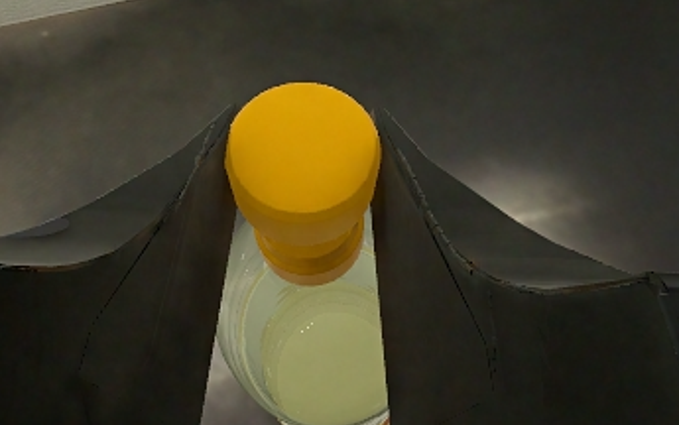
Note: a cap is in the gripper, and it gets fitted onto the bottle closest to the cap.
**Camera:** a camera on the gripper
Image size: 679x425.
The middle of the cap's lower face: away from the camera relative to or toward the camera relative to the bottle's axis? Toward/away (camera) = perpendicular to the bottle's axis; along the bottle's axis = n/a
Toward
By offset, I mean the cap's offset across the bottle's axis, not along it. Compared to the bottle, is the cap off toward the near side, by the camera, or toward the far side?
Toward the near side, 3 mm.
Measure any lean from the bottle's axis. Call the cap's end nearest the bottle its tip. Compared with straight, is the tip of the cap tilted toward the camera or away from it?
The tip is tilted 3° away from the camera.
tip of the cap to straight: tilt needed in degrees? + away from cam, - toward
-3°
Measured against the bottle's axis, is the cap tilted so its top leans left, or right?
Right
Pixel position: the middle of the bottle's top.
(306, 209)
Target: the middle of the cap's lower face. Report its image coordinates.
(303, 175)
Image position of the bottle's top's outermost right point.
(356, 200)
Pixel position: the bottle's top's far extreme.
(299, 165)
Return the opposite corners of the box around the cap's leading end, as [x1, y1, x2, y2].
[231, 113, 374, 246]
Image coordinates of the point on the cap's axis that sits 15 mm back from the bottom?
(302, 145)
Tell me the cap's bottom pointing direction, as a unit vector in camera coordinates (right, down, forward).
[0.01, 0.55, 0.84]
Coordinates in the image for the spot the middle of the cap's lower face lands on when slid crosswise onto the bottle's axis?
(298, 162)
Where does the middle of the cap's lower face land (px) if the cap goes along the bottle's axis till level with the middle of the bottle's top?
(310, 220)
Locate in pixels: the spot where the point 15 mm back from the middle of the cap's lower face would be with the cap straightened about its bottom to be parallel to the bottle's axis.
(298, 142)
